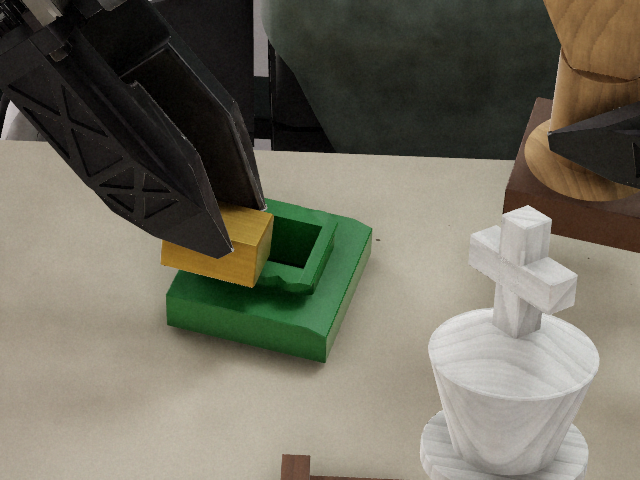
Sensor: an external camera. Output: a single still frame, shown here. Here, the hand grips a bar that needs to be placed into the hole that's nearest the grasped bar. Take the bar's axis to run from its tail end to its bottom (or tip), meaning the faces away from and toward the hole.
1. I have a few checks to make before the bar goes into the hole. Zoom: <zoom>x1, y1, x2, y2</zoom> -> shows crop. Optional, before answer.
<zoom>70, 150, 380, 460</zoom>
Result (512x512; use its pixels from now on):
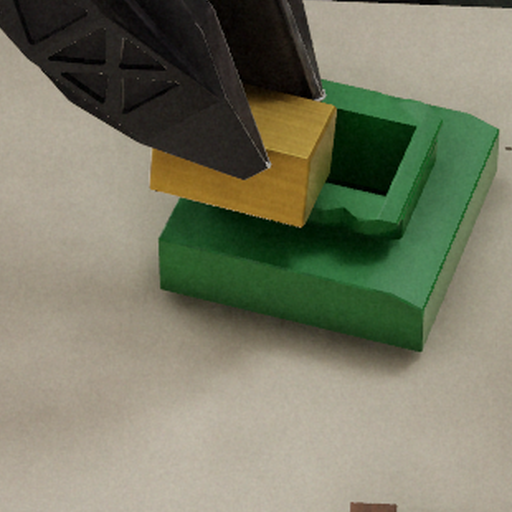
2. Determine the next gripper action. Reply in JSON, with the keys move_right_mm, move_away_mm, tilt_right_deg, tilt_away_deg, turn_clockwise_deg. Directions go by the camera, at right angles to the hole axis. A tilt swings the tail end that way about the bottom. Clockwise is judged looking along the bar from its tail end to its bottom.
{"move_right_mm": 13.3, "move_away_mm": 11.9, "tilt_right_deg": -4, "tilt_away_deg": -6, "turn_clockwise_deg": 1}
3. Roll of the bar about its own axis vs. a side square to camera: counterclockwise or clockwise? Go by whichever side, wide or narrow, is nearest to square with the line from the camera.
Clockwise
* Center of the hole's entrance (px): x=321, y=142
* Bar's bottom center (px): x=239, y=182
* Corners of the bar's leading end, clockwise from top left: x=178, y=135, x=330, y=173, x=302, y=231, x=146, y=192
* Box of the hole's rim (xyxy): [223, 89, 418, 197]
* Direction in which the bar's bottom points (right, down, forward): [-0.10, 0.79, 0.61]
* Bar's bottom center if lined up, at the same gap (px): x=321, y=132
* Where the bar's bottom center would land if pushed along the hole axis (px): x=239, y=193
